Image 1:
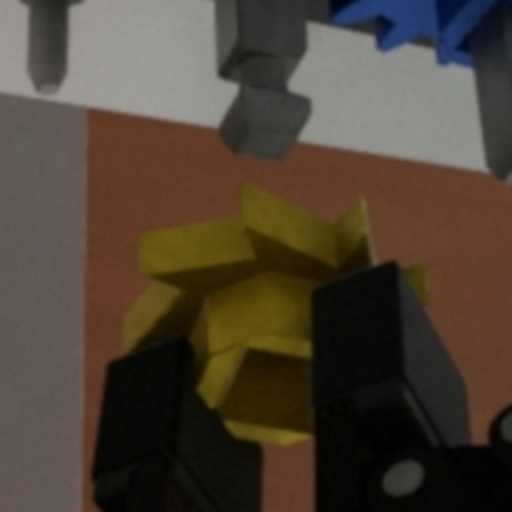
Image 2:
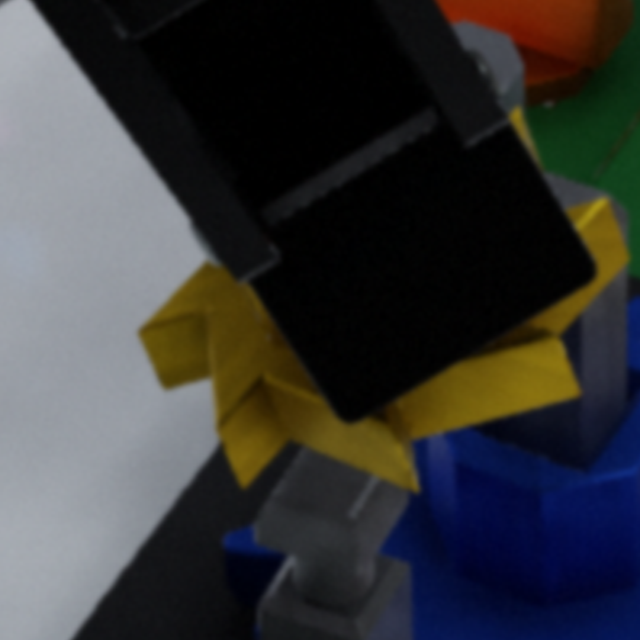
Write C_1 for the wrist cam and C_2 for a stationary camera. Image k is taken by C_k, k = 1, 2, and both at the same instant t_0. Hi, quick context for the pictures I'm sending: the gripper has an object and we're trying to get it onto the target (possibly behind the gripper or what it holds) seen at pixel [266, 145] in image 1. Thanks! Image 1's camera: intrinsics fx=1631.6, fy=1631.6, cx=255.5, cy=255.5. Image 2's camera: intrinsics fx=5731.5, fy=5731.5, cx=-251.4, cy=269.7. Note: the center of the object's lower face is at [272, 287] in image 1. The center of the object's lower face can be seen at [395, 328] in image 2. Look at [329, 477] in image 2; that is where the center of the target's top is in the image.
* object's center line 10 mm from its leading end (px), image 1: [276, 361]
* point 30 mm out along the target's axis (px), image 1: [279, 407]
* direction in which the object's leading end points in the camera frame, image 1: [-0.03, -0.71, 0.70]
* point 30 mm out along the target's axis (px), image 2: [316, 150]
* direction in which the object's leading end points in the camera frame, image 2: [0.36, 0.70, 0.62]
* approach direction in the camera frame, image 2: [0.10, 0.71, 0.69]
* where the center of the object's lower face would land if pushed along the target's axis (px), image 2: [400, 481]
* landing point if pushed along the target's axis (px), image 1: [266, 169]
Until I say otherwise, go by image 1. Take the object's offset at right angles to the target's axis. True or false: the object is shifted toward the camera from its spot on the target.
False
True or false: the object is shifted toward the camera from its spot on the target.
False
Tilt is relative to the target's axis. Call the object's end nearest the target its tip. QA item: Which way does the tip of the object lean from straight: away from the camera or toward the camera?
The tip leans 15° away from the camera.
